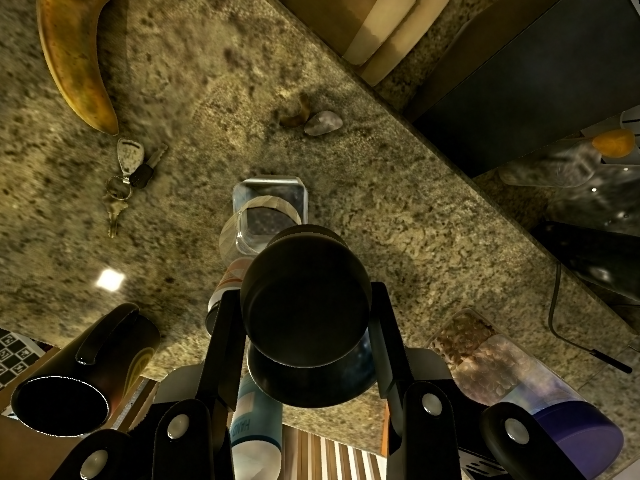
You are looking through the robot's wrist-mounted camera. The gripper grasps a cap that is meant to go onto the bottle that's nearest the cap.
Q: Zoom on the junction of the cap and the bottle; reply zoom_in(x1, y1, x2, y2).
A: zoom_in(180, 150, 440, 410)
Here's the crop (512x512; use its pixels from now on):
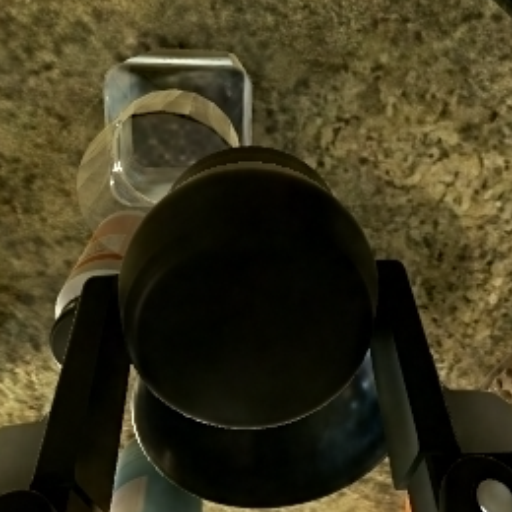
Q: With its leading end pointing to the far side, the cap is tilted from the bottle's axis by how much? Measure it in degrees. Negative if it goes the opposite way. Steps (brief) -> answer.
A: If it were straight, the cap would be seen about 26° from end-on
It's seen about 26° from end-on
Its rear end leans 26 - 26 = 0°
Final answer: 0
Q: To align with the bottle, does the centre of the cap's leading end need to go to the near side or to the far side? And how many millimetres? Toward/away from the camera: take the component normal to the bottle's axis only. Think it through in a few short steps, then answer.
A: Leading end at [250, 233], bottle at [163, 194]
Gap along the axis ≈ 5.7 mm
Pushed straight on, it lands at [249, 224]
Its miss has a component of 26.6 px to the far side
Scale that way ≈ 3.45 px/mm
Offset = 26.6 / 3.45 = 7.7 mm
Final answer: Near side, 7.7 mm
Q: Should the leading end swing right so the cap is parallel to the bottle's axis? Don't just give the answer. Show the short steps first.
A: Leading end at [250, 233]
30 mm back along its center line: [250, 298]
If it were straight, that would be at [261, 297]
The difference has a component of 11.3 px left
At about 4.95 px/mm, that's 11.3 / 4.95 = 2.3 mm
Its rear end leans asin(2.3 / 30) = 4° that way, so its leading end points right
Final answer: No
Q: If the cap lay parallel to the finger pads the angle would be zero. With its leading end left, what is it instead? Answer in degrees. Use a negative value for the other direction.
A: 0
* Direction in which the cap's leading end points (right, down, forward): [-0.05, -0.32, 0.95]
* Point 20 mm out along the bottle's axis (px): [153, 226]
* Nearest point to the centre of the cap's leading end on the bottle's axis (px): [160, 202]
